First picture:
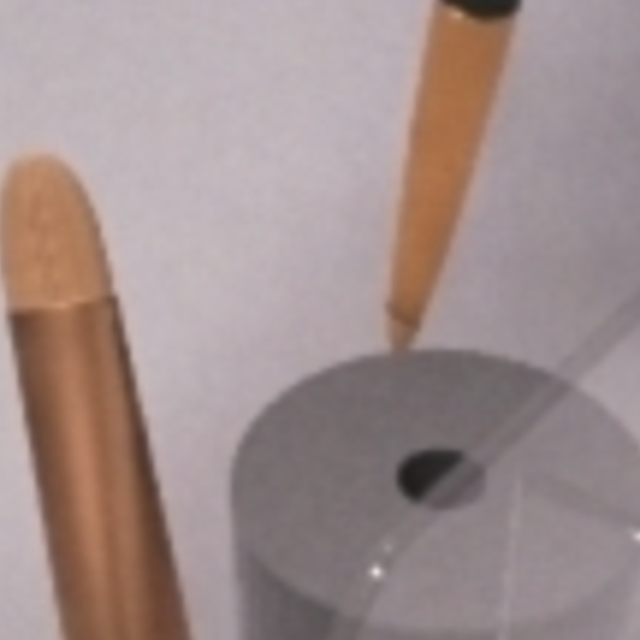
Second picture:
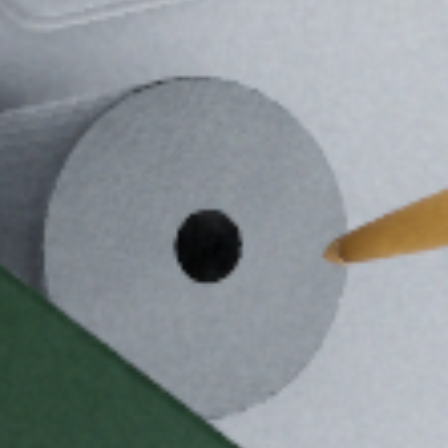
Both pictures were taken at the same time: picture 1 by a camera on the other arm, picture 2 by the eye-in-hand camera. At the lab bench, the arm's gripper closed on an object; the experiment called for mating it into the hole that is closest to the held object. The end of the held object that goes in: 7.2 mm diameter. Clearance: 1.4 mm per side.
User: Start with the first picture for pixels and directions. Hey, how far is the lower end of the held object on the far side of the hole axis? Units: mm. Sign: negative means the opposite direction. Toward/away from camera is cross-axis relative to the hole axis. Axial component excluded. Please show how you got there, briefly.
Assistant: The first picture: leading end at (395,357), hole at (441,478)
The second picture: leading end at (322,257), hole at (208,246)
Let g be the gap along the axis, d the offset away from the first picture's camera, and s the offset to the right in the first picture
s ≈ -5.7 mm
In the first picture it looks 12.0 mm out along the axis: 0.75 g + 0.66 d + 0.01 s = 12.0
In the second picture it looks 13.9 mm out along the axis: 0.53 g - 0.57 d - 0.63 s = 13.9
Solving: g = 17.6 mm, d = -1.7 mm
Final answer: -1.7
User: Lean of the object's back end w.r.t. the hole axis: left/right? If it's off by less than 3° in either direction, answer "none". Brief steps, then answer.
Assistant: Leading end at (395,357)
30 mm back along its center line: (450,113)
If it were straight, that would be at (409,96)
The difference has a component of 42.1 px right
At about 10.98 px/mm, that's 42.1 / 10.98 = 3.8 mm
Its back end leans asin(3.8 / 30) = 7° that way, so its leading end points left
Final answer: right
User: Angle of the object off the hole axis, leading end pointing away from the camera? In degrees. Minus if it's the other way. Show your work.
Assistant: If it were straight, the object would be seen about 52° from end-on
It's seen about 48° from end-on
Its back end leans 52 - 48 = 4° towards the camera, so its leading end points away from the camera
Final answer: 4
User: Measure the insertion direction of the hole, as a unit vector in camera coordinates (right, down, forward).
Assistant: [0.00, 0.67, 0.74]
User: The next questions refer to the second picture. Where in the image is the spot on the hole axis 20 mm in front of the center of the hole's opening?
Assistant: (296,239)
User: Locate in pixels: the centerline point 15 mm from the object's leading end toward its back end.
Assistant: (387,237)
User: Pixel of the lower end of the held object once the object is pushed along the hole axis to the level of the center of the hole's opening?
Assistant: (244,262)
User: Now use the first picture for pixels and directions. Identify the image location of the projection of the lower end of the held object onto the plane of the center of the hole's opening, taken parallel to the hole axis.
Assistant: (388,486)
